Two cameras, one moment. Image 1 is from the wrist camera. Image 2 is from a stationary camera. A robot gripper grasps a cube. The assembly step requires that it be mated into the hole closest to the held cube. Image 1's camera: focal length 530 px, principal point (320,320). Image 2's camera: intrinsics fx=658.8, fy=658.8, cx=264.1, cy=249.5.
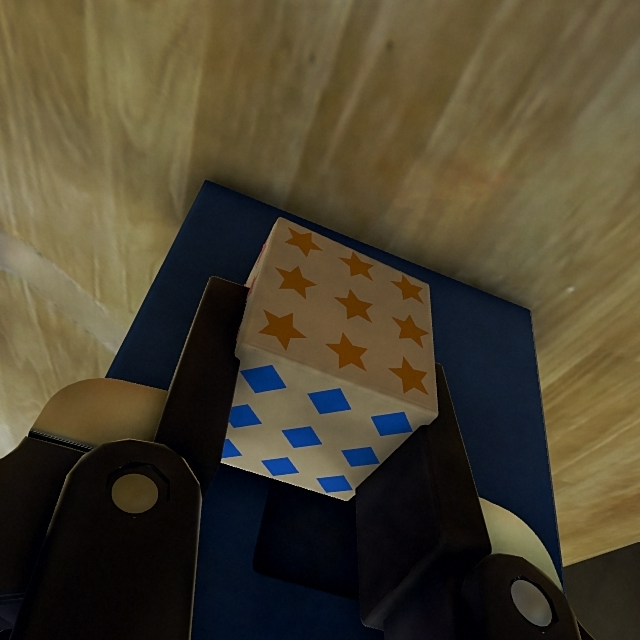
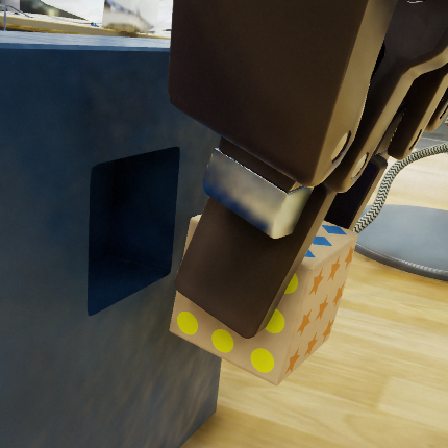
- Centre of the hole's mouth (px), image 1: (348,506)
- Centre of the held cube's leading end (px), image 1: (280,410)
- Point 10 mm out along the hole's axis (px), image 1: (369,490)
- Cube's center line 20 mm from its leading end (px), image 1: (325,348)
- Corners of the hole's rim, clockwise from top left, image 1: (287,410), (425,456), (419,617), (249,571)
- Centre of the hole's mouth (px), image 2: (136,226)
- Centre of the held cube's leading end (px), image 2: (210,257)
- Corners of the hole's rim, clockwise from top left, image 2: (90,165), (180,145), (171,273), (85,319)
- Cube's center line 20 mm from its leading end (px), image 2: (281,290)
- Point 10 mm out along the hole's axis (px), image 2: (175,237)
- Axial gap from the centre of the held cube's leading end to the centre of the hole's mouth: 8.9 mm
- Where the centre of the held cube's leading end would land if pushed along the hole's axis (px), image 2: (179,249)
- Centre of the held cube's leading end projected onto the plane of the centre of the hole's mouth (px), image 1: (267,429)

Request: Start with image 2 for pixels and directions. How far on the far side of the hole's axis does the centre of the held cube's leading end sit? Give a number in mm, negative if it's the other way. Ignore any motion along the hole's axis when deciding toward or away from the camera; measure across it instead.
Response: +21.9

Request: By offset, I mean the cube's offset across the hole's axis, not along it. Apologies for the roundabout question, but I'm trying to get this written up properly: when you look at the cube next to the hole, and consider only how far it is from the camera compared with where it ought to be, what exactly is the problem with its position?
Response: It's too far from the camera

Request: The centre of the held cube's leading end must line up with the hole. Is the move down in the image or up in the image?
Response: Up

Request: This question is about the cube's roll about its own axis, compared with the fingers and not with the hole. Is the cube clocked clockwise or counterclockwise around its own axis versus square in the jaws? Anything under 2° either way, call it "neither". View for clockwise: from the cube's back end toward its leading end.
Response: neither

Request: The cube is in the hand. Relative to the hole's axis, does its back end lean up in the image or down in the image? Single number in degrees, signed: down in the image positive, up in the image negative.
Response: +8

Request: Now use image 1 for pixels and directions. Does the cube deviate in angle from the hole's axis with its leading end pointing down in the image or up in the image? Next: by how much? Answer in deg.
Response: 7° down

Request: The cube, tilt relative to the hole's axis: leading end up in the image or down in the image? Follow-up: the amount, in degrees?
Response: 7° down
